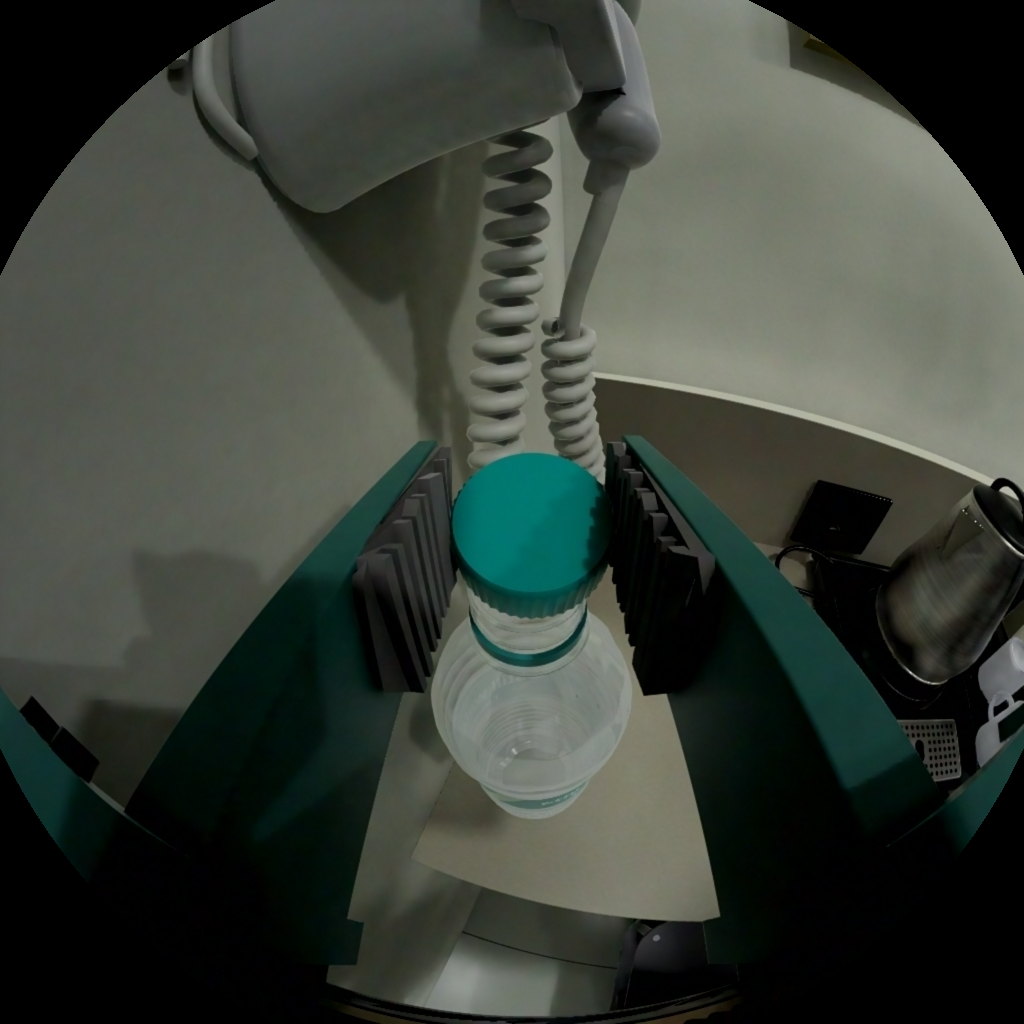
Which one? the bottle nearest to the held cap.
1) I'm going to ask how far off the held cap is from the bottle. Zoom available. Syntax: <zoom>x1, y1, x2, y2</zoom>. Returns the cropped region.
<zoom>420, 450, 650, 680</zoom>
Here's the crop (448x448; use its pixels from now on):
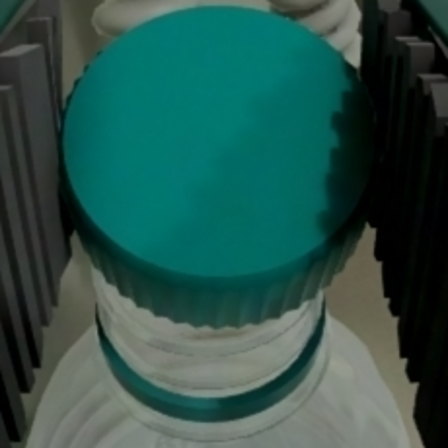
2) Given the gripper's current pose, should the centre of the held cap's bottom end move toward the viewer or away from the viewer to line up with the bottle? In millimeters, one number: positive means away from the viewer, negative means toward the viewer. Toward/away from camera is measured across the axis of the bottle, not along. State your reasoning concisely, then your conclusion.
Lower end at (219, 184), bottle at (207, 251)
Gap along the axis ≈ 11.9 mm
Pushed straight on, it lands at (221, 253)
Its miss has a component of 2.9 px toward the viewer
Scale that way ≈ 6.6 px/mm
Offset = 2.9 / 6.6 = 0.4 mm
Answer: 0.4
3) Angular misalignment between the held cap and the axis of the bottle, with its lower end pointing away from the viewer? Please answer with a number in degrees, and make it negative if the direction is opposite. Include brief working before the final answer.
If it were straight, the held cap would be seen about 44° from end-on
It's seen about 26° from end-on
Its rear end leans 44 - 26 = 18° toward the viewer, so its lower end points away from the viewer
Answer: 18
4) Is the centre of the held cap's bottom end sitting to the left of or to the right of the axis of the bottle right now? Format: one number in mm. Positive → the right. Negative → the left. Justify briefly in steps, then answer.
Lower end at (219, 184), bottle at (207, 251)
Gap along the axis ≈ 11.9 mm
Pushed straight on, it lands at (221, 253)
Its miss has a component of 13.7 px to the right
Scale that way ≈ 8.48 px/mm
Offset = 13.7 / 8.48 = 1.6 mm
Answer: 1.6
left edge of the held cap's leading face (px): (71, 189)
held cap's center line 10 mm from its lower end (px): (219, 137)
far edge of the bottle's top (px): (205, 167)
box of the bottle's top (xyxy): [90, 167, 325, 353]
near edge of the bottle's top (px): (210, 353)
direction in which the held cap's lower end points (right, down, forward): [0.05, 0.52, 0.85]
